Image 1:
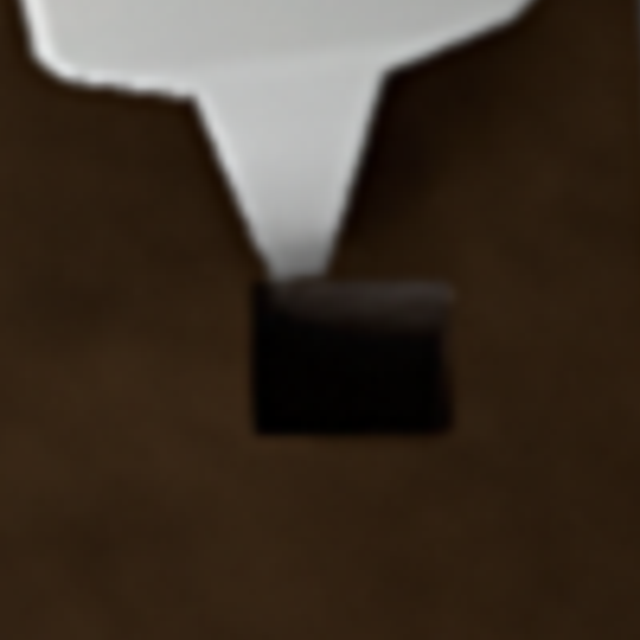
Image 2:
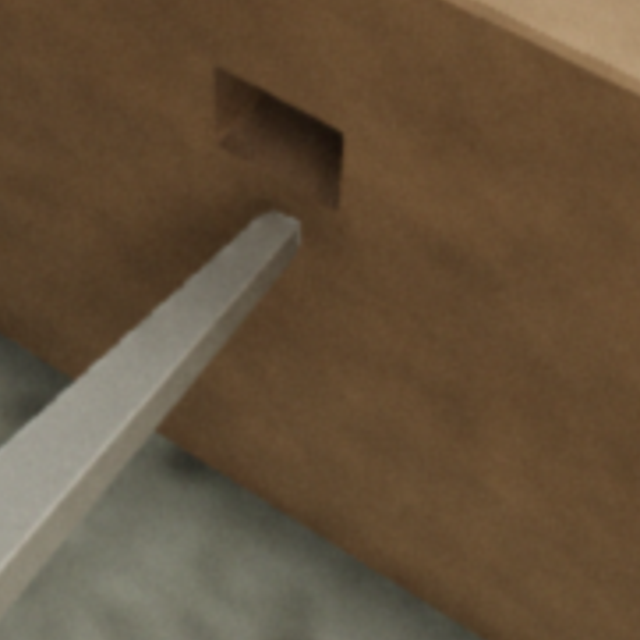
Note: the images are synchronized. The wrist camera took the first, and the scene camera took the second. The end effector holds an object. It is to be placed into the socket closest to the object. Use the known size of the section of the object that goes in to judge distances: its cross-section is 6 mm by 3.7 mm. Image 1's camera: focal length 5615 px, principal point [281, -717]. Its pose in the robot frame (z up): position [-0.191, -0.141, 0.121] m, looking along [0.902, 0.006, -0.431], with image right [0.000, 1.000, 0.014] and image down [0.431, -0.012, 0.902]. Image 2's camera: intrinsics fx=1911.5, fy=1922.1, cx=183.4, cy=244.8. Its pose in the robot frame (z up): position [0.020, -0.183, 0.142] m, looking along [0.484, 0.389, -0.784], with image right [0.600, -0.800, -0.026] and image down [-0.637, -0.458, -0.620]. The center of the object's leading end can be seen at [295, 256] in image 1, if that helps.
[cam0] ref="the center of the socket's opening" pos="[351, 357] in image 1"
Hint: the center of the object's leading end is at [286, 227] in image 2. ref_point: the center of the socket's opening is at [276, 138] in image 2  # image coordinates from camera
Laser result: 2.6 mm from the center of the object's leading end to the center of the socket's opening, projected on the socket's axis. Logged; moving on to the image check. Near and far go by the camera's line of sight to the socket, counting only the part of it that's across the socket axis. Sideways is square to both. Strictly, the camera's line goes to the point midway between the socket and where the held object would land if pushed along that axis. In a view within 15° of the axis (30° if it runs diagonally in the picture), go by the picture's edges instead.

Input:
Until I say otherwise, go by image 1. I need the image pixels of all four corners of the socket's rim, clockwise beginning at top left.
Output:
[250, 281], [450, 280], [453, 434], [250, 434]
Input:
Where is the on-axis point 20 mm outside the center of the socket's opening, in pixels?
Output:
[355, 248]
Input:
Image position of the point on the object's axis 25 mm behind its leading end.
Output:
[289, 154]
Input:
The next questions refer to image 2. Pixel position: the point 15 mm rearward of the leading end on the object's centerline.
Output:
[151, 369]
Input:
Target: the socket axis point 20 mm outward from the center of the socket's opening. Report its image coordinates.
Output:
[86, 341]
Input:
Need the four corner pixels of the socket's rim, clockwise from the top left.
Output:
[213, 63], [344, 133], [338, 212], [214, 143]
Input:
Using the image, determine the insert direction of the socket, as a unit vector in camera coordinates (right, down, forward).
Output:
[0.60, -0.64, 0.48]
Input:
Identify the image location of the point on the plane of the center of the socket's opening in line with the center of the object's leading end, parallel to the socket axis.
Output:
[309, 202]
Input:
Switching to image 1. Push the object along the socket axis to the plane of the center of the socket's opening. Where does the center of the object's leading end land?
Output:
[295, 270]
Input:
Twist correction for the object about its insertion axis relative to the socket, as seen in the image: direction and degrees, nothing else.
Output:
clockwise 7°
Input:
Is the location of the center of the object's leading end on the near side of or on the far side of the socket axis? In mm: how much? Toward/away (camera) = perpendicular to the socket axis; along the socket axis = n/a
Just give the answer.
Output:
4.4 mm to the far side
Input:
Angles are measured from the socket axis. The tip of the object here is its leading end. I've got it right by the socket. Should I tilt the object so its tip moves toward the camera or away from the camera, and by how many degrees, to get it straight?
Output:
Tip toward the camera, 5°
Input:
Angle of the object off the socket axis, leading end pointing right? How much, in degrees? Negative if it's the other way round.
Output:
1
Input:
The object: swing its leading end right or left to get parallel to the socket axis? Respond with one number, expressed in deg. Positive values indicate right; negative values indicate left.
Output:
-1
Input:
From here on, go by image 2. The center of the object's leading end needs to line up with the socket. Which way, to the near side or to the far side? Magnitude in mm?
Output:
2.9 mm to the near side
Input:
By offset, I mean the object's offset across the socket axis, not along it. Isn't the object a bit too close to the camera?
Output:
No
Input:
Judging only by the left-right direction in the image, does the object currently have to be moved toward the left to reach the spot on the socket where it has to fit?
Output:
Yes
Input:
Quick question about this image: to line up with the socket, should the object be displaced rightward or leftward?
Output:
It should be displaced leftward.
